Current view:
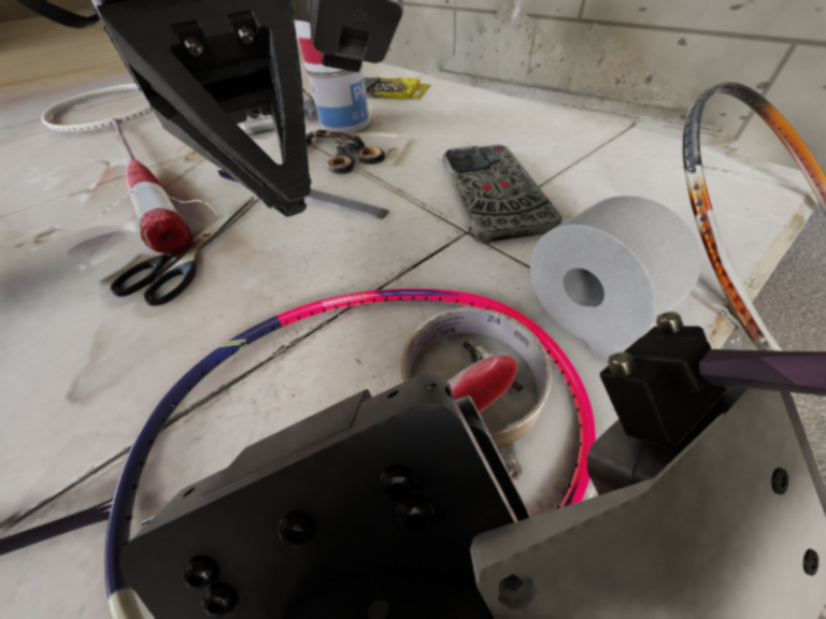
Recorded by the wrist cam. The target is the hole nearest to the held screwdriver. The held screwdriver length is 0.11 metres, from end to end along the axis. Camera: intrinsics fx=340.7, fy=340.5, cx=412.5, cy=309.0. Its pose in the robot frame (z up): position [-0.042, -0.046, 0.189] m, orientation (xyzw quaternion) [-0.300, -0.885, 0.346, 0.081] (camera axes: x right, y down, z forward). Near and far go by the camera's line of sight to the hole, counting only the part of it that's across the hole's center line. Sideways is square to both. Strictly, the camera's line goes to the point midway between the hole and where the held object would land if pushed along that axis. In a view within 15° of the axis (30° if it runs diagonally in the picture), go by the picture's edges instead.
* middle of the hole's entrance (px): [582, 288]
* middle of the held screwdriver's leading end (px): [513, 361]
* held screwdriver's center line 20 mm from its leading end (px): [483, 382]
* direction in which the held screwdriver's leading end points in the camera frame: [0.83, -0.48, 0.29]
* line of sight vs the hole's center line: 46 degrees
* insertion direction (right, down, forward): [0.81, -0.48, 0.35]
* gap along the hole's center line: 64.3 mm
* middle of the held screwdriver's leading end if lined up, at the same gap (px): [503, 345]
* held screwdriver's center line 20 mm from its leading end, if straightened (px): [484, 382]

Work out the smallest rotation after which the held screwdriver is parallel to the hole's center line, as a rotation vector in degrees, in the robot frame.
[0, -2, 2]

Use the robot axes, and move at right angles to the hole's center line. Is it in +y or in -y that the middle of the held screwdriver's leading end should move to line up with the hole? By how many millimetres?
7.7 mm -y

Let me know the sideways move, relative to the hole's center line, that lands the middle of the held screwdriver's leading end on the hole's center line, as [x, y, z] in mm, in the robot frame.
[0.0, -7.7, 5.4]

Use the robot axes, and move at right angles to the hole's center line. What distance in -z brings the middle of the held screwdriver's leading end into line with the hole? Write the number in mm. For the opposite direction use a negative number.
-5.4

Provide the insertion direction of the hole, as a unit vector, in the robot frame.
[-1.00, 0.00, 0.00]

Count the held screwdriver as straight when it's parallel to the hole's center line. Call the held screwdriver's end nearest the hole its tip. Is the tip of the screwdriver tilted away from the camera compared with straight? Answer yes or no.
no

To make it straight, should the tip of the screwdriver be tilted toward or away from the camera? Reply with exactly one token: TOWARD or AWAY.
AWAY
